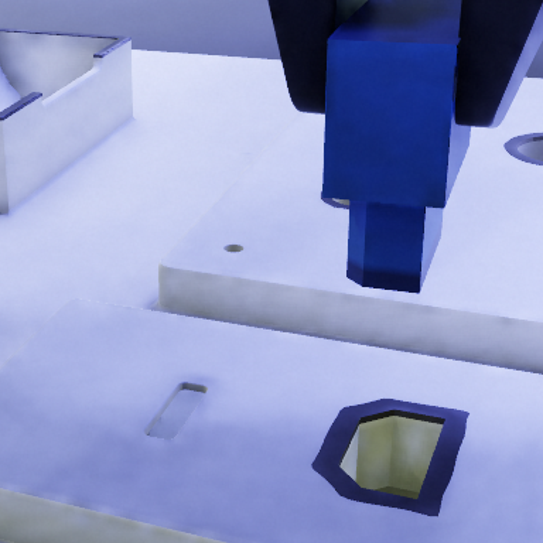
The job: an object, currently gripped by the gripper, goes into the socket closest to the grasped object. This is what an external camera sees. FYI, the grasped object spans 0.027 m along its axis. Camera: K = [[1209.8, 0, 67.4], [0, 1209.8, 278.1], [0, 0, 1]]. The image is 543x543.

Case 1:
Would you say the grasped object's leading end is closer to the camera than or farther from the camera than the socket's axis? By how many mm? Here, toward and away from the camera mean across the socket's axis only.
Closer, 3 mm
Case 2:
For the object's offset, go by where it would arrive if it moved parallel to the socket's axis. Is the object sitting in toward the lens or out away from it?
in
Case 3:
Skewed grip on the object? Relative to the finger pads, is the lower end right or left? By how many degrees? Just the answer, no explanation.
0 deg
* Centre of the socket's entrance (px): [390, 448]
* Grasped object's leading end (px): [393, 259]
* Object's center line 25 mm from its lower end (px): [407, 34]
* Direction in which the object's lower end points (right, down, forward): [0.05, 0.91, 0.41]
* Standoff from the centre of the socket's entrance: 26 mm
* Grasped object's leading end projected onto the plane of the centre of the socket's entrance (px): [379, 459]
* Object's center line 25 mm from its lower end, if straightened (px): [410, 34]
